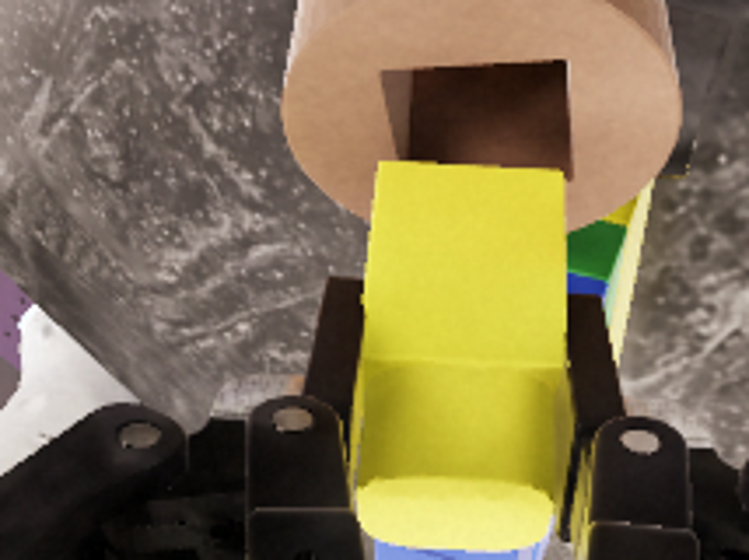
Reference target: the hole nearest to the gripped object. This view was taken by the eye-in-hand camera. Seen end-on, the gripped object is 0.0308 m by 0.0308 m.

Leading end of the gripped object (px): (467, 220)
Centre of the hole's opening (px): (481, 129)
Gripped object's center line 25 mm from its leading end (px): (462, 343)
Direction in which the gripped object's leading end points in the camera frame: [0.02, -0.72, 0.70]
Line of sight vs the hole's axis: 48°
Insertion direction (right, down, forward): [-0.01, -0.71, 0.70]
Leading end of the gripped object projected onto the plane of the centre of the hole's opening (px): (468, 166)
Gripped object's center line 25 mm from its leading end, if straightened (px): (466, 342)
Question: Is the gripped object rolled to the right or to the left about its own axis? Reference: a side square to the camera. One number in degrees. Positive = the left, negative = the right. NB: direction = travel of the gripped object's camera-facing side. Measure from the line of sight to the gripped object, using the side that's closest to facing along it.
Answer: -1
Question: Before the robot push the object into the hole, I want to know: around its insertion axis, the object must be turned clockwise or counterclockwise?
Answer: Counterclockwise
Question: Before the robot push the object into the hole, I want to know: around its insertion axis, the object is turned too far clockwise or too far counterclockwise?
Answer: Too far clockwise
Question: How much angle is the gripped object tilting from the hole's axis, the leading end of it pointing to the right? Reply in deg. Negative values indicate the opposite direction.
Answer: 1
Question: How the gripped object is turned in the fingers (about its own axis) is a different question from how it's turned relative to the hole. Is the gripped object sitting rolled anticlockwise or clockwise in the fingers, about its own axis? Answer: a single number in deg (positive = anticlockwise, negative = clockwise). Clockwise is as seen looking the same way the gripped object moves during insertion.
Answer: 2
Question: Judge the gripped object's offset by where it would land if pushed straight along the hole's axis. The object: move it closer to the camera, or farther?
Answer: Closer
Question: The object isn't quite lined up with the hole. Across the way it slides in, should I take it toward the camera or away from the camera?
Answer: toward
